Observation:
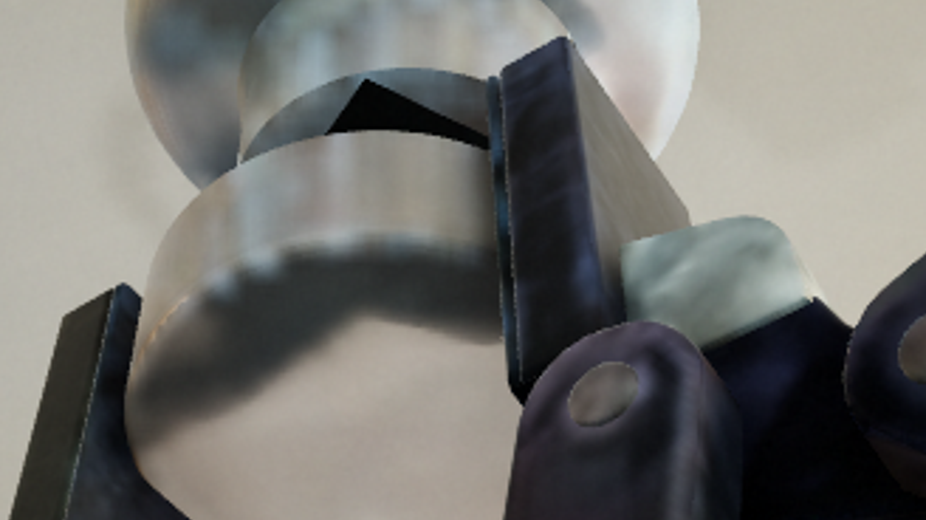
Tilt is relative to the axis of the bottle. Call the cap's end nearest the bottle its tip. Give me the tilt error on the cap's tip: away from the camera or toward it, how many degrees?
Away from the camera, 4°
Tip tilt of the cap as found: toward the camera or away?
As found, the tip is tilted 4° away from the camera.
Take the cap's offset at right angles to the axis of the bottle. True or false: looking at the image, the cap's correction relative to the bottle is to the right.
True
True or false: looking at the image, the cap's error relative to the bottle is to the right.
False
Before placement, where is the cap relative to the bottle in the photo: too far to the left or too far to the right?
It's too far to the left.
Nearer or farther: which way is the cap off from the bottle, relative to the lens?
Farther
